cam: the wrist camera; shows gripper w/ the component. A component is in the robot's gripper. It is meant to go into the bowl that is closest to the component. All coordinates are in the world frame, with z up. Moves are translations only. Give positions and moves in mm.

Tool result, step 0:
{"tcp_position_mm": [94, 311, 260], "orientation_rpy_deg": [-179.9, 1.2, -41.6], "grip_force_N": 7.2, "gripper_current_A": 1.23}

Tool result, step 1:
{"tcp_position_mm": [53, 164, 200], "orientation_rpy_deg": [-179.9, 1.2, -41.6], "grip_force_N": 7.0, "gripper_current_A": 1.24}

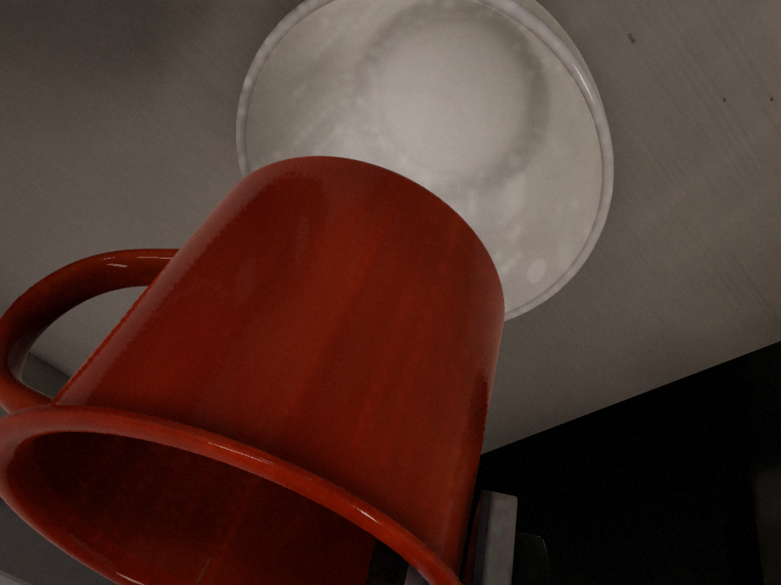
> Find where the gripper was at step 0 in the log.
[94, 311, 260]
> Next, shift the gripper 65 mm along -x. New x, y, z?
[-12, 164, 200]
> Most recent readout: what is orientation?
[-179.9, 1.2, -41.6]
